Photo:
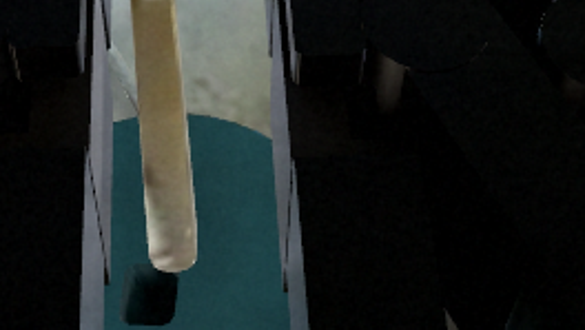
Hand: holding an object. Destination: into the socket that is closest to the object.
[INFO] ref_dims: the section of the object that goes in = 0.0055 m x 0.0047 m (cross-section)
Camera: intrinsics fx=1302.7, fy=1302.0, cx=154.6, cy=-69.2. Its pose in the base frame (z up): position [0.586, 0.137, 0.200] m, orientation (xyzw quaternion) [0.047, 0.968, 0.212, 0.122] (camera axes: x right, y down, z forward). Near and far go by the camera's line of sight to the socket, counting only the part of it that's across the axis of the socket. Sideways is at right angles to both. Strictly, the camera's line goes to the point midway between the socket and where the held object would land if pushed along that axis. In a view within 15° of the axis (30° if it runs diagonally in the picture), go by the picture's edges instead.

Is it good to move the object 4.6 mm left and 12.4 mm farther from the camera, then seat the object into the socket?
Not yet. Swing the object's tail end 15° left and 8° closer to the camera, pivoting on its leading end. Roll it 9° clockwise, as seen from its tail end. Then make that move, and guide it straight in.
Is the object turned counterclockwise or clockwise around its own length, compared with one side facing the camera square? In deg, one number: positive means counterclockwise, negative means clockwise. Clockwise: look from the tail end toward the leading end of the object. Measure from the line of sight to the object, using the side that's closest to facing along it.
-3
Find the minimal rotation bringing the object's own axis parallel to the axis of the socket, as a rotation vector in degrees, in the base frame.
[-15, 4, 7]
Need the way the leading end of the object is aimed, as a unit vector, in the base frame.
[0.13, 0.97, -0.22]
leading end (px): [173, 253]
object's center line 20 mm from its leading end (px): [163, 112]
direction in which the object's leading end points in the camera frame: [0.06, 0.79, 0.62]
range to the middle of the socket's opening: 16.6 cm
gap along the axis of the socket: 30.2 mm
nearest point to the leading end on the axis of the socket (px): [82, 182]
